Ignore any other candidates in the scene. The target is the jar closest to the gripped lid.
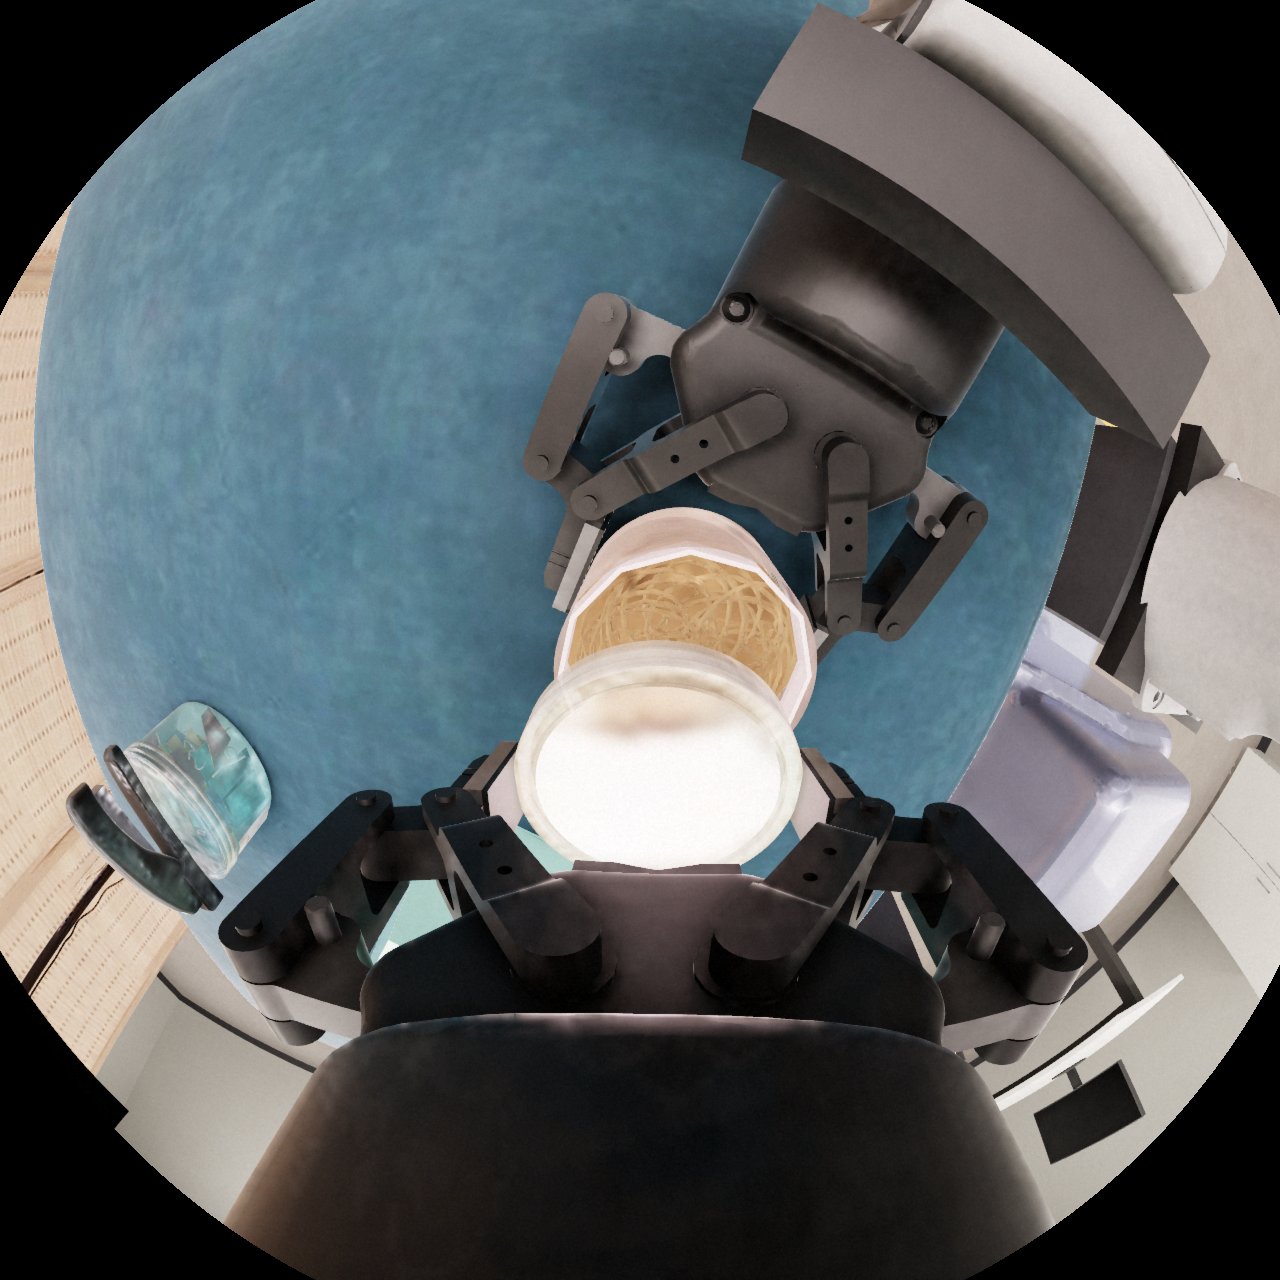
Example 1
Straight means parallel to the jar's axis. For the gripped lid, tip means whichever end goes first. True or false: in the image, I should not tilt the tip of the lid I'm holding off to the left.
False
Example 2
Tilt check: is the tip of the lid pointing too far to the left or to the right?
right
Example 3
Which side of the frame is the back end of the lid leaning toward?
Left
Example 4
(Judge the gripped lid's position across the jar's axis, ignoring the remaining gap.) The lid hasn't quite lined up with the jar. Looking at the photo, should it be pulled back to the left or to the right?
It should be pulled back to the right.
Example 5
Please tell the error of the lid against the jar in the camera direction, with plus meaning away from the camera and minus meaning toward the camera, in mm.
+26 mm
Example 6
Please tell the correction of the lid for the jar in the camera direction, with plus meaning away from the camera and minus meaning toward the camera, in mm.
-26 mm
